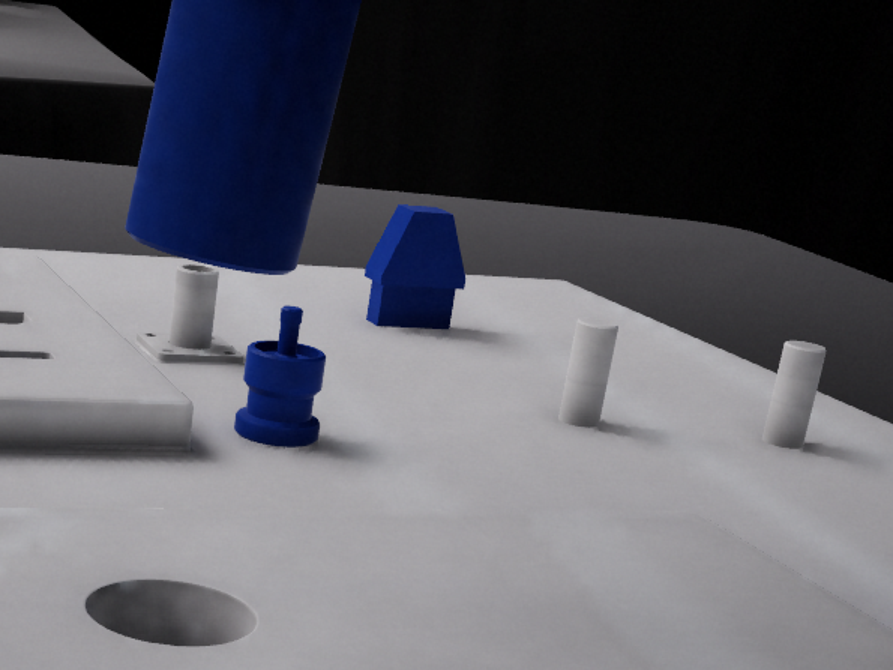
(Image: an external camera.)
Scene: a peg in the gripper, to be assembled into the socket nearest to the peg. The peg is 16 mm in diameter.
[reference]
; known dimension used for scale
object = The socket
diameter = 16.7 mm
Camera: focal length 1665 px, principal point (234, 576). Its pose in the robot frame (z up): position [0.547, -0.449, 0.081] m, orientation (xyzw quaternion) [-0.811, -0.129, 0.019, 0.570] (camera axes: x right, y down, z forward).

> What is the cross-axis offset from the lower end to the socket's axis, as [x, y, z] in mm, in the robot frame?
[0.2, -0.3, 0.0]

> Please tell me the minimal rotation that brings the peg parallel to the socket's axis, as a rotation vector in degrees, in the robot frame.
[3, -6, 0]

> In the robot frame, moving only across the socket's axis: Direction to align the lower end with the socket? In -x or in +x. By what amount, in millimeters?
0.2 mm +x

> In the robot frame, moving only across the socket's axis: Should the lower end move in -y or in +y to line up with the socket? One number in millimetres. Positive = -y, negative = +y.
0.3

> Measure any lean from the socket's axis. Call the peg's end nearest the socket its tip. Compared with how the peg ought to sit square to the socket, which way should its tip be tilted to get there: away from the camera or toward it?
Away from the camera

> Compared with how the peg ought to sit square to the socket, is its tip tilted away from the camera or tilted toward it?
Toward it

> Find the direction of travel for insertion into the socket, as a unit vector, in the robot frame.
[0.00, 0.00, -1.00]

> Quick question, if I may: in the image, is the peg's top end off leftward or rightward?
It is off 6° rightward.

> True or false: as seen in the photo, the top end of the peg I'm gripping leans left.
False

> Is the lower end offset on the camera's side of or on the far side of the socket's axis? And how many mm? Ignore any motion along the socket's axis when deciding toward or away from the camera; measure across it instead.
0.4 mm to the far side
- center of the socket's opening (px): (171, 610)
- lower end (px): (209, 252)
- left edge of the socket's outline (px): (86, 601)
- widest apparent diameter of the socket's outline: 170 px
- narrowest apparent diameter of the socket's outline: 64 px
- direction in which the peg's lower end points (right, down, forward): [-0.23, 0.92, 0.32]
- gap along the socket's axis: 35.3 mm
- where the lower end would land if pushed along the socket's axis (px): (170, 609)
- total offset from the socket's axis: 0.4 mm
